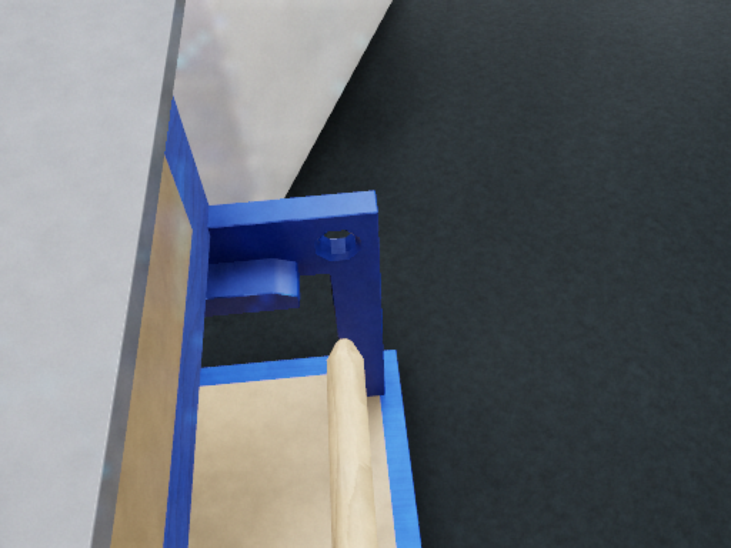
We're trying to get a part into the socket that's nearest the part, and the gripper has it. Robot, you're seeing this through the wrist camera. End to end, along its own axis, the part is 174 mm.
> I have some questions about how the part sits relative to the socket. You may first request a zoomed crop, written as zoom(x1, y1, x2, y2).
zoom(120, 90, 550, 520)
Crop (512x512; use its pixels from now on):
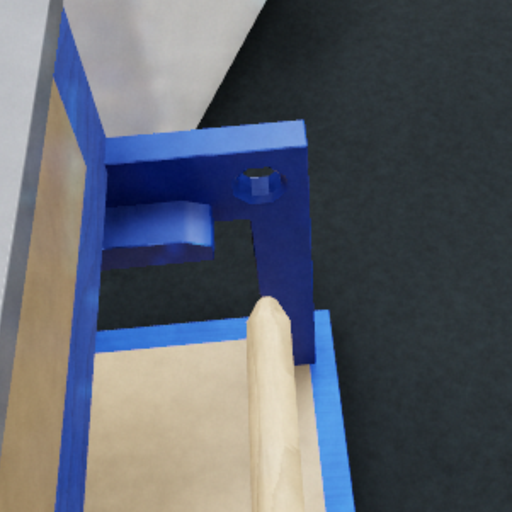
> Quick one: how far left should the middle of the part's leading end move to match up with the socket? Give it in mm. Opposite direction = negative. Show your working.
Leading end at [267, 301], socket at [259, 185]
Gap along the axis ≈ 33.2 mm
Pushed straight in, it lands at [256, 167]
Its miss has a component of 1.3 px left
Scale that way ≈ 4.66 px/mm
Offset = 1.3 / 4.66 = 0.3 mm
Final answer: -0.3
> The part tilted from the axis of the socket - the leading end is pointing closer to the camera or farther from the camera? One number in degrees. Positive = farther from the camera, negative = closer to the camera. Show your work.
If it were straight, the part would be seen about 59° from end-on
It's seen about 51° from end-on
Its tail end leans 59 - 51 = 8° closer to the camera, so its leading end points farther from the camera
Final answer: 8
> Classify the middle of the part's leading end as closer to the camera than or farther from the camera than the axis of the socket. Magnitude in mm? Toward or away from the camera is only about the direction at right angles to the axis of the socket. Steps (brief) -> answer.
Leading end at [267, 301], socket at [259, 185]
Gap along the axis ≈ 33.2 mm
Pushed straight in, it lands at [256, 167]
Its miss has a component of 18.6 px closer to the camera
Scale that way ≈ 3.0 px/mm
Offset = 18.6 / 3.0 = 6.2 mm
Final answer: 6.2 mm closer
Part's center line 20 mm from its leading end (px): [272, 393]
